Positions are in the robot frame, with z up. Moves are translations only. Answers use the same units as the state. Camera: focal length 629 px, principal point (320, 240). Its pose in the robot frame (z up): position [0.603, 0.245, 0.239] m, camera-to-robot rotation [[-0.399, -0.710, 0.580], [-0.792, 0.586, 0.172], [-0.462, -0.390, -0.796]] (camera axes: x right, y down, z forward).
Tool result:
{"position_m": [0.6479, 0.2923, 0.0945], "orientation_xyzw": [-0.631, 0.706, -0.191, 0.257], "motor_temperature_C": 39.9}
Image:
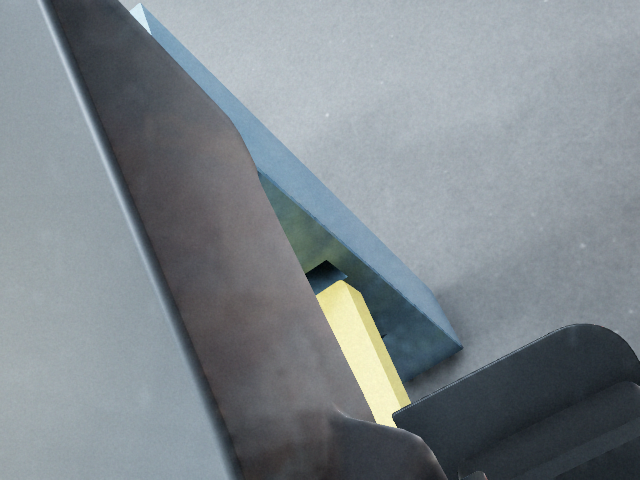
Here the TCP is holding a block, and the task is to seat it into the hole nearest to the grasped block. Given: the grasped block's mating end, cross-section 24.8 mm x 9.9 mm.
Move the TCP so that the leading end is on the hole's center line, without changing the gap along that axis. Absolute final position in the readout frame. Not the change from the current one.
[0.6480, 0.2940, 0.1007]
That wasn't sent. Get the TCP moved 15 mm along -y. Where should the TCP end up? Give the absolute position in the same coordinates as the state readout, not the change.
[0.6479, 0.2773, 0.0945]
